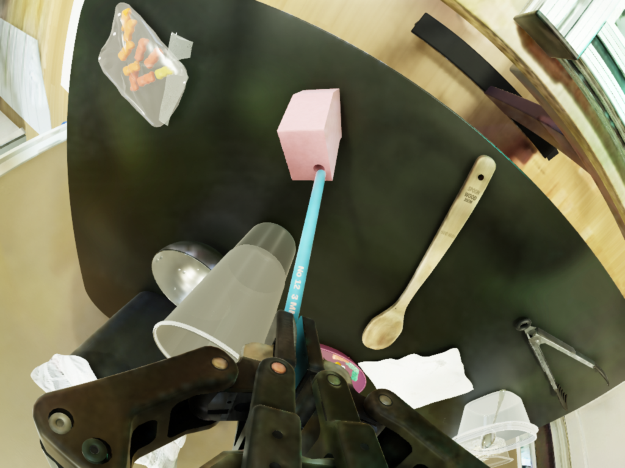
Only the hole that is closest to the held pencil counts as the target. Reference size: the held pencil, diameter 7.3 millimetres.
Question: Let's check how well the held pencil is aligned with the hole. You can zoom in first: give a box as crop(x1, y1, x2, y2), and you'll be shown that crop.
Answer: crop(270, 140, 370, 240)
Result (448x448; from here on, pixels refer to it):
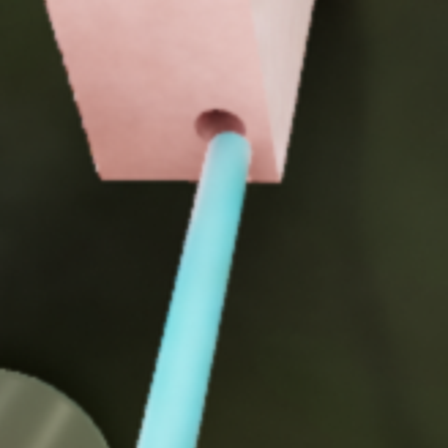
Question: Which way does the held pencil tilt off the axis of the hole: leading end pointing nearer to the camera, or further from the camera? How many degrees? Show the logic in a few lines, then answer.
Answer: Leading end at (230, 147)
50 mm back along its center line: (185, 359)
If it were straight, that would be at (175, 395)
The difference has a component of 33.7 px nearer to the camera
At about 4.01 px/mm, that's 33.7 / 4.01 = 8.4 mm
Its rear end leans asin(8.4 / 50) = 10° that way, so its leading end points further from the camera
Answer: 10° further
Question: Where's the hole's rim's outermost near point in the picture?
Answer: (224, 110)
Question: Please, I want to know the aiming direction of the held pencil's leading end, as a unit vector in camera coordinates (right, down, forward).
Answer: [0.15, -0.73, 0.67]
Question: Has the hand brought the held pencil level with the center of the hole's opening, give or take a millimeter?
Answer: No
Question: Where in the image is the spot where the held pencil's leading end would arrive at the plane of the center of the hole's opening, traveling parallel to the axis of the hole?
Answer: (234, 129)
